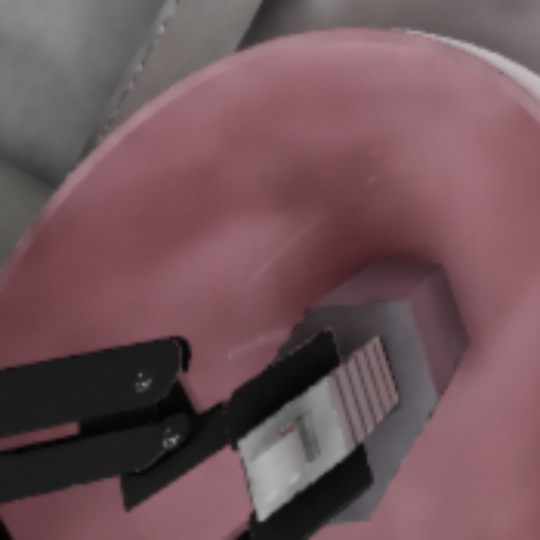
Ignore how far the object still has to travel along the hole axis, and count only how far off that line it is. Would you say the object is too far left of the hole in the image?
No
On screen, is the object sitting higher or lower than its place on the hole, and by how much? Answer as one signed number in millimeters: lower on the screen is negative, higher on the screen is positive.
+2.6 mm
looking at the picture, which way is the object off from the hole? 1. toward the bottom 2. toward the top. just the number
2
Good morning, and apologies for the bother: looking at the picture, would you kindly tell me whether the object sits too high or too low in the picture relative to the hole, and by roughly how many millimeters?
Too high, by 2.6 mm
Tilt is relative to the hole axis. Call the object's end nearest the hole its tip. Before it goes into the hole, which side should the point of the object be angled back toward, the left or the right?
It should be angled back toward the left.
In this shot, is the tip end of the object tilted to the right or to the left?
It's tilted to the right.
